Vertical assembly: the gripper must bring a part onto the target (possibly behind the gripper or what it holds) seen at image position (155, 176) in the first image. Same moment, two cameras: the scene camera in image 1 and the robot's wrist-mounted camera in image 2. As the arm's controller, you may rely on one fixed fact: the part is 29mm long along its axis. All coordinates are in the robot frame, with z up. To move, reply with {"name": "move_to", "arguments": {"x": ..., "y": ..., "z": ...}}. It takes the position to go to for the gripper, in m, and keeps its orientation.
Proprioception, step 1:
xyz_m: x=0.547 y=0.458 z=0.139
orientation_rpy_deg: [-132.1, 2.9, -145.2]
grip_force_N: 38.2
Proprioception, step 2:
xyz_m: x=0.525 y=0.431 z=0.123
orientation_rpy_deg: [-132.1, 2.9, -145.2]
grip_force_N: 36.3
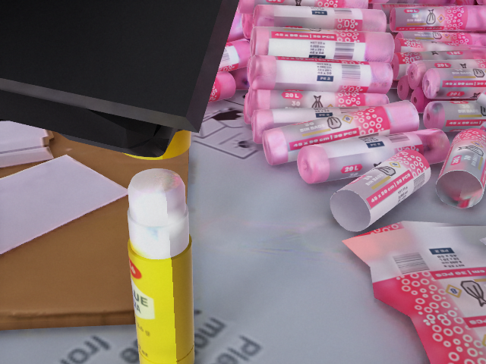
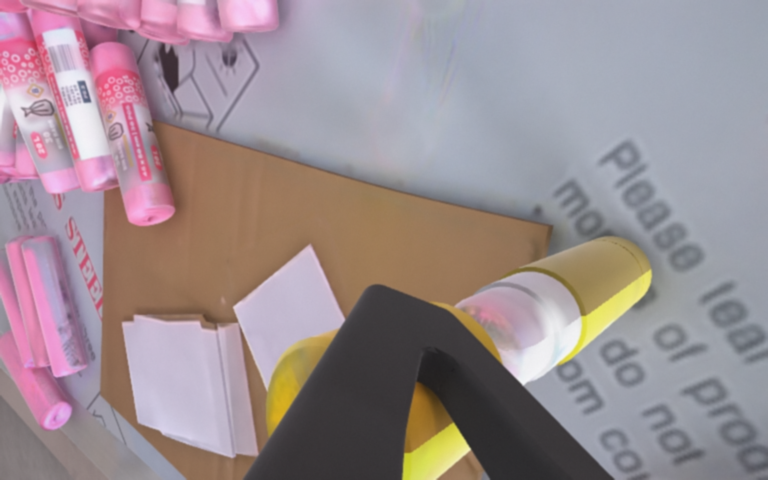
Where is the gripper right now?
x=0.525 y=0.431 z=0.123
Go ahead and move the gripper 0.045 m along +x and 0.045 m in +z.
{"name": "move_to", "arguments": {"x": 0.570, "y": 0.431, "z": 0.168}}
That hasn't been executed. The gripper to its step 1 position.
{"name": "move_to", "arguments": {"x": 0.547, "y": 0.458, "z": 0.139}}
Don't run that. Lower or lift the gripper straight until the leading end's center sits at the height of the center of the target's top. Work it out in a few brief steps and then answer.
Now at x=0.525 y=0.431 z=0.123
Move by x=0.000 y=0.000 z=-0.014
x: 0.525 + 0.000 = 0.525
y: 0.431 + 0.000 = 0.431
z: 0.123 - 0.014 = 0.109
Final answer: {"name": "move_to", "arguments": {"x": 0.525, "y": 0.431, "z": 0.109}}
